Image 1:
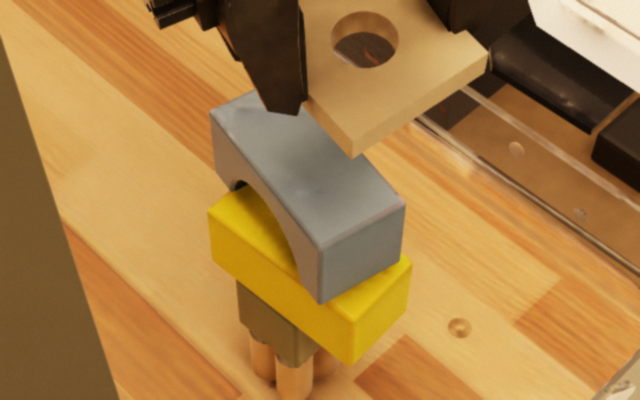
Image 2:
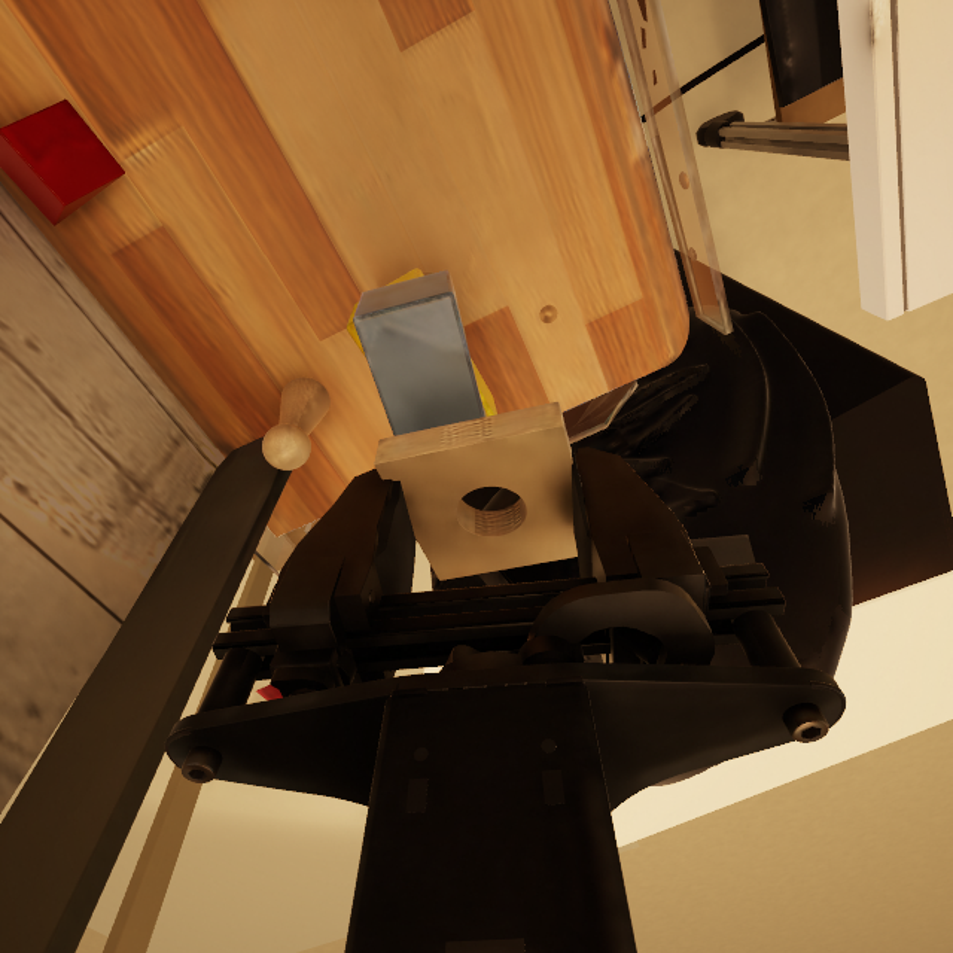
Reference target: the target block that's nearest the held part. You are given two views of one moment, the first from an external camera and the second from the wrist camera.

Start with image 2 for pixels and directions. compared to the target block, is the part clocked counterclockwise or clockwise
counterclockwise
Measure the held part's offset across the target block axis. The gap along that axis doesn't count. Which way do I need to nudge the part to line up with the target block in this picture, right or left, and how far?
Left, 14 mm
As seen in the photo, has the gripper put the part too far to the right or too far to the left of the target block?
It has put it too far to the right.
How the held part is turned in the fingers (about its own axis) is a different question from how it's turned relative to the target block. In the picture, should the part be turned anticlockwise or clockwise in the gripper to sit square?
clockwise
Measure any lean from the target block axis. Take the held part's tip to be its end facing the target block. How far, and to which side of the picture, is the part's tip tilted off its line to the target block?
6° to the right
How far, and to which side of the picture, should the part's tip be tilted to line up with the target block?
6° to the left
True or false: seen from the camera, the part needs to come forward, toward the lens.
True
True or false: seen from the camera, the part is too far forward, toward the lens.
False
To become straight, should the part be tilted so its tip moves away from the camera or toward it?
It should be tilted so its tip moves away from the camera.
